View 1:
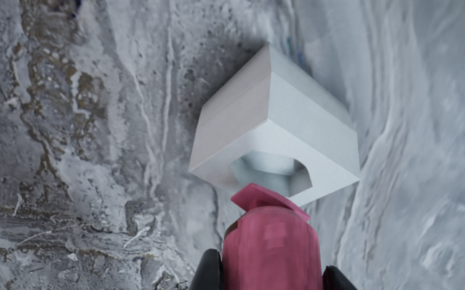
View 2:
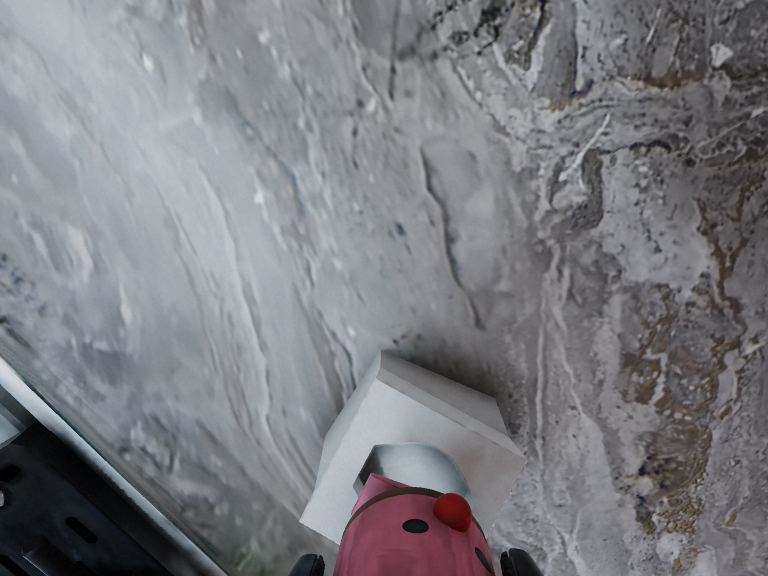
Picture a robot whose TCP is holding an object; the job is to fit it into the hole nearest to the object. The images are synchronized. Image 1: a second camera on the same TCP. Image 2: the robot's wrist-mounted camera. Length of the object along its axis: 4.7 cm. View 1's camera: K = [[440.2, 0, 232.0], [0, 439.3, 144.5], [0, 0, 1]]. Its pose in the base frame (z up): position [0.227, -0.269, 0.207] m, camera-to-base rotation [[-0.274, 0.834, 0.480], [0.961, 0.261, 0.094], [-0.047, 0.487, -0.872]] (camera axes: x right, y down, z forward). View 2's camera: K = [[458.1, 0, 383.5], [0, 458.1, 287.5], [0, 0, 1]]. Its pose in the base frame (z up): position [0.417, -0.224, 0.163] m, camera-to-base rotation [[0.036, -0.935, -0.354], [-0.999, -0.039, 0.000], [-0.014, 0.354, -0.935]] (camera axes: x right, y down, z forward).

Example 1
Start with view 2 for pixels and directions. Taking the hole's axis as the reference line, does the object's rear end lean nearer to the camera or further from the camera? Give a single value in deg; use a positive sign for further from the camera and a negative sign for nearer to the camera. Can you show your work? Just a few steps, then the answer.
Leading end at (413, 515)
10 mm back along its center line: (413, 540)
If it were straight, that would be at (413, 534)
The difference has a component of 5.9 px further from the camera
At about 4.38 px/mm, that's 5.9 / 4.38 = 1.3 mm
Its rear end leans asin(1.3 / 10) = 7° that way, so its leading end points nearer to the camera
So: 7
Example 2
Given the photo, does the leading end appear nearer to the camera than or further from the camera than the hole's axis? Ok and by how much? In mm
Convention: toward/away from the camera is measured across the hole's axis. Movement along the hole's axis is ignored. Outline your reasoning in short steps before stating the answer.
View 2: leading end at (413, 515), hole at (413, 493)
View 1: leading end at (271, 204), hole at (271, 175)
Let g be the gap along the axis, d the offset away from view 2's camera, and s the offset to the right in view 2
s ≈ -0.5 mm
In view 2 it looks 5.0 mm out along the axis: 0.36 g + 0.93 d = 5.0
In view 1 it looks 10.9 mm out along the axis: 0.83 g - 0.55 d - 0.1 s = 10.9
Solving: g = 13.2 mm, d = 0.3 mm
So: 0.3 mm further
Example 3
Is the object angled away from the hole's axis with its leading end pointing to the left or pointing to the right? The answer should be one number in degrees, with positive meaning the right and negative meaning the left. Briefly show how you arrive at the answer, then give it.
Leading end at (413, 515)
10 mm back along its center line: (413, 540)
If it were straight, that would be at (413, 534)
The difference has a component of 0.9 px to the left
At about 4.27 px/mm, that's 0.9 / 4.27 = 0.2 mm
Its rear end leans asin(0.2 / 10) = 1° that way, so its leading end points to the right
So: 1
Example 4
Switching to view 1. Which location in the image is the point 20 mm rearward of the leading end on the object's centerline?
(270, 251)
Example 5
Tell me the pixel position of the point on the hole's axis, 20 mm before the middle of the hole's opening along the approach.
(268, 220)
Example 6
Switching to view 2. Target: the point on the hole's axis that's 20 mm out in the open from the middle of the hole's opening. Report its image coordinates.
(415, 527)
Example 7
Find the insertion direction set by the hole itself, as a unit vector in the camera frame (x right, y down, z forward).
[0.04, 0.05, 1.00]
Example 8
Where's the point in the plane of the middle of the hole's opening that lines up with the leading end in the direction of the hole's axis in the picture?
(412, 494)
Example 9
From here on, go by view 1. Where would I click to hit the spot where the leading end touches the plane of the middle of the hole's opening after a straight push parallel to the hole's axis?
(272, 175)
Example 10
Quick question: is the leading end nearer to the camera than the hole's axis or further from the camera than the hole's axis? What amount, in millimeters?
0.2 mm nearer
